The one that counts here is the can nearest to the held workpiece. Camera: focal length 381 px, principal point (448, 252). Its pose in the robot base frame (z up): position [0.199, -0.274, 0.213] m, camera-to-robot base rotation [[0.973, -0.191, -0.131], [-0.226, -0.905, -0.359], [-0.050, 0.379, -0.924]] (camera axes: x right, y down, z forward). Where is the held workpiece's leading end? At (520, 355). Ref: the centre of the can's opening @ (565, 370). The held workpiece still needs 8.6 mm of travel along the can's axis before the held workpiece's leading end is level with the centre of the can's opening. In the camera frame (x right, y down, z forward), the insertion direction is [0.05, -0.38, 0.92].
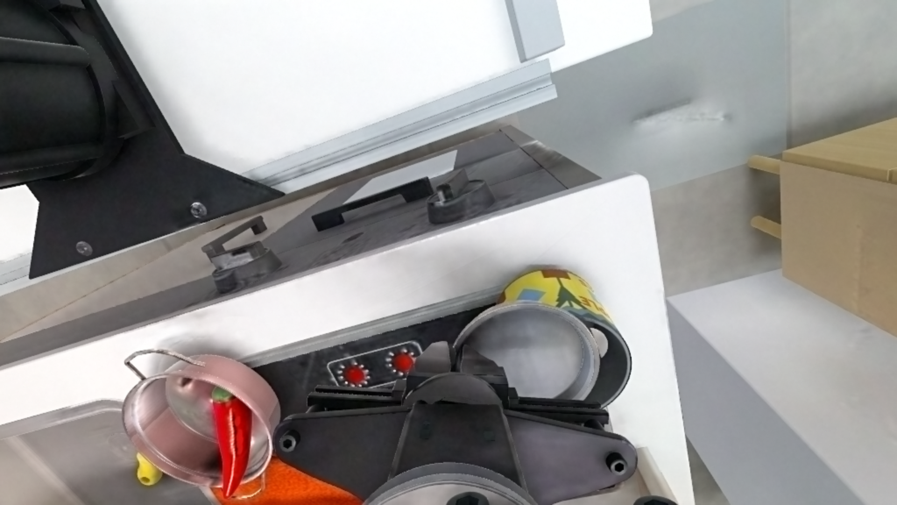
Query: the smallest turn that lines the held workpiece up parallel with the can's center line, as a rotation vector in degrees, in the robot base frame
[0, -1, 0]
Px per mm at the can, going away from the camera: 1.6
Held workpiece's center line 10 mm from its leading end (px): (523, 369)
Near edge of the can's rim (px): (552, 321)
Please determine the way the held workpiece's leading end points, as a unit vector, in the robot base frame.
[-0.01, 0.00, -1.00]
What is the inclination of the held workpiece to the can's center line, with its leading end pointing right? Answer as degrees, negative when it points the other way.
-0.8
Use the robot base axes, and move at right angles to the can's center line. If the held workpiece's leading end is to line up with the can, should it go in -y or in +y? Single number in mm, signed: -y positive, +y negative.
+19.9
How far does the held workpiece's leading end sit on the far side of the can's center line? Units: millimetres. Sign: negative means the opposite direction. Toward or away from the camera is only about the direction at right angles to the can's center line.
-21.5
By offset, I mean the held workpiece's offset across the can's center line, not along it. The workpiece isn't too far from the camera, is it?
No, it isn't.
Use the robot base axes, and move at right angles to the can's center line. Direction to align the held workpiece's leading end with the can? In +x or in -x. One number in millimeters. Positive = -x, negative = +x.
-19.9
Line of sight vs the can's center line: 41.1°
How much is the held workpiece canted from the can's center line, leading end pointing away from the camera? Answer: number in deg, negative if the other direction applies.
+0.1
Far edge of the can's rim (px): (576, 415)
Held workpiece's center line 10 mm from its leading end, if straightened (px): (523, 369)
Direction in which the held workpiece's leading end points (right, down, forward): [0.04, -0.37, 0.93]
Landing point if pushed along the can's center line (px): (518, 344)
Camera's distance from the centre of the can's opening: 20.4 cm
